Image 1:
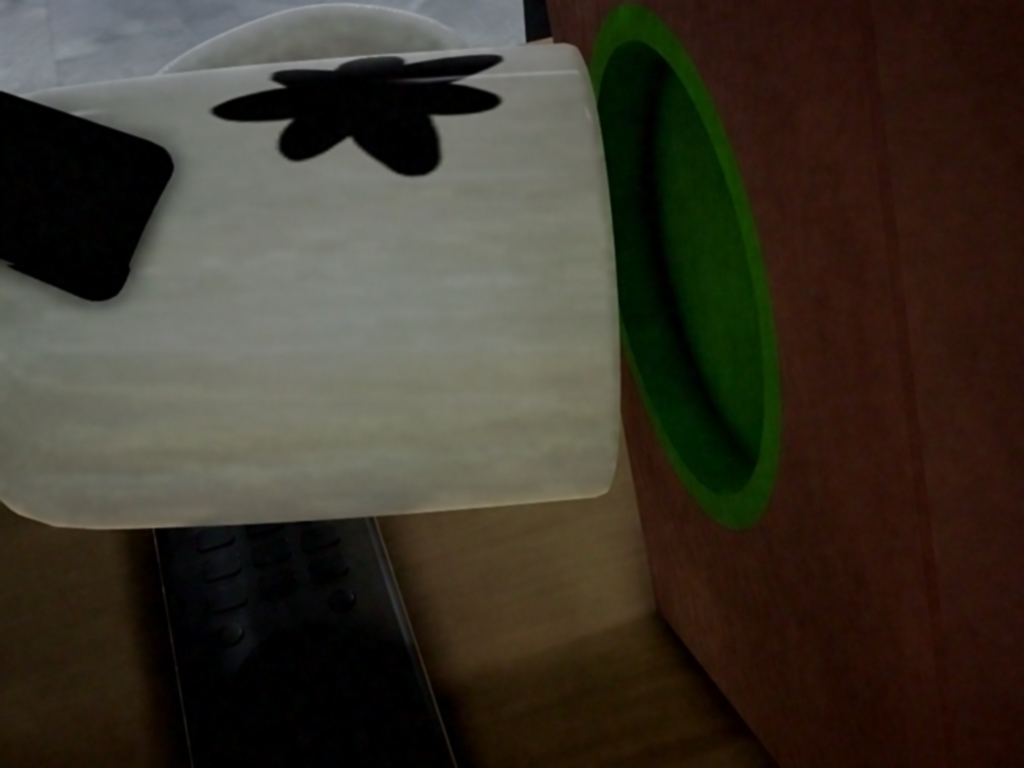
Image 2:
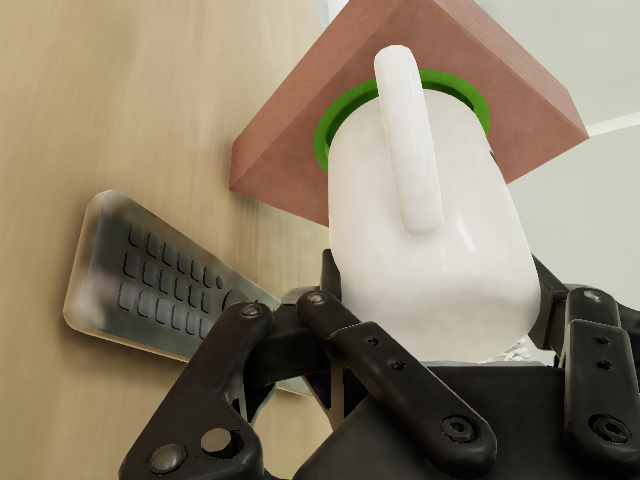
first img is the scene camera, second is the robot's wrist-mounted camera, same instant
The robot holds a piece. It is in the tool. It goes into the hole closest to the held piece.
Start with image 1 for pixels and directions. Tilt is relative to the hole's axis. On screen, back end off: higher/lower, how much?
Higher, 8.9°

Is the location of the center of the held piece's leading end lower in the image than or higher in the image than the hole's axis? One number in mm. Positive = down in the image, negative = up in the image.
-3.0

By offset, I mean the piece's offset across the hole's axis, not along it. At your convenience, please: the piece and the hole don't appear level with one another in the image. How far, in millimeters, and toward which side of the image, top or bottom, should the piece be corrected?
Toward the bottom, 3.0 mm

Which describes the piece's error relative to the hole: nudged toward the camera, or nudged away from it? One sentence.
It's nudged away from the camera.

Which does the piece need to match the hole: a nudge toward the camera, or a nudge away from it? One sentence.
It needs a nudge toward the camera.

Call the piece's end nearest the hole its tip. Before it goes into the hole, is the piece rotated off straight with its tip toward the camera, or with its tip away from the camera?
It's rotated with its tip toward the camera.

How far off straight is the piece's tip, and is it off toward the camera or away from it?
6.6°, toward the camera

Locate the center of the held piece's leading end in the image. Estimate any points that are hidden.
(588, 273)

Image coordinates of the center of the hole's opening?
(668, 273)

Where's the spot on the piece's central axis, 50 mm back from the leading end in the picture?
(273, 297)

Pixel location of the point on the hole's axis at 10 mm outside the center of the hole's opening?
(608, 287)

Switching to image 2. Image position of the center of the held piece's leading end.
(404, 157)

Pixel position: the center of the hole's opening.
(399, 142)

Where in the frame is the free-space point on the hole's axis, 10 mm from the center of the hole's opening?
(402, 158)

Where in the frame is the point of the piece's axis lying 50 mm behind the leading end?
(420, 237)

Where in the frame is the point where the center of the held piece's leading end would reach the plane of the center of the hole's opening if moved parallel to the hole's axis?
(401, 137)

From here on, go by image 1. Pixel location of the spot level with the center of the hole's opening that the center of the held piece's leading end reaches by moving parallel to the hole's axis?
(661, 255)

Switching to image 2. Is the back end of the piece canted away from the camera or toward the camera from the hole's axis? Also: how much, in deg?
toward, 11.0°

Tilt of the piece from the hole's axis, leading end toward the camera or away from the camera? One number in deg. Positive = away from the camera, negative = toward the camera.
11.0
